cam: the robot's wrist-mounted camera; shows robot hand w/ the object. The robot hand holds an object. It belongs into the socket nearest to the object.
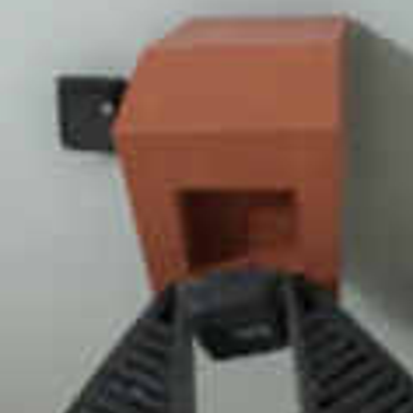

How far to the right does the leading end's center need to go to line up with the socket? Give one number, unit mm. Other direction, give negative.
-1.1

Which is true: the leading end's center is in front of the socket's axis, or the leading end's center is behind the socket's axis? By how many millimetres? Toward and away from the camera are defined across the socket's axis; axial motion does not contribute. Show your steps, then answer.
Leading end at (237, 287), socket at (238, 233)
Gap along the axis ≈ 3.1 mm
Pushed straight in, it lands at (239, 274)
Its miss has a component of 41.0 px away from the viewer
Scale that way ≈ 3.99 px/mm
Offset = 41.0 / 3.99 = 10.3 mm
So: Behind, 10.3 mm

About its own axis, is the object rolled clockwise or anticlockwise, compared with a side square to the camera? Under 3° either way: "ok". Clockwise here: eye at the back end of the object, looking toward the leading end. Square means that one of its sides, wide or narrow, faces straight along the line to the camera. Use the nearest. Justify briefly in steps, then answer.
Across its leading end, its midline runs from (210, 293) to (265, 282)
Square to the camera, that would run from (209, 289) to (265, 286)
So it's rolled about 11° anticlockwise
So: Anticlockwise

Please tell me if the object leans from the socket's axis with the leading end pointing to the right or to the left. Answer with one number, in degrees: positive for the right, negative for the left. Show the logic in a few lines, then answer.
Leading end at (237, 287)
10 mm back along its center line: (240, 331)
If it were straight, that would be at (231, 331)
The difference has a component of 8.4 px to the right
At about 5.97 px/mm, that's 8.4 / 5.97 = 1.4 mm
Its back end leans asin(1.4 / 10) = 8° that way, so its leading end points to the left
So: -8

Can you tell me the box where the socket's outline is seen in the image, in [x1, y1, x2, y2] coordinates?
[172, 188, 299, 273]

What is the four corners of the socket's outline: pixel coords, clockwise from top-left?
(172, 189), (294, 188), (299, 273), (189, 273)

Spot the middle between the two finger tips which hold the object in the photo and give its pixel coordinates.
(236, 284)

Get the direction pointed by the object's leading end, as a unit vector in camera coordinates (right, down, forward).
[-0.05, -0.64, 0.77]
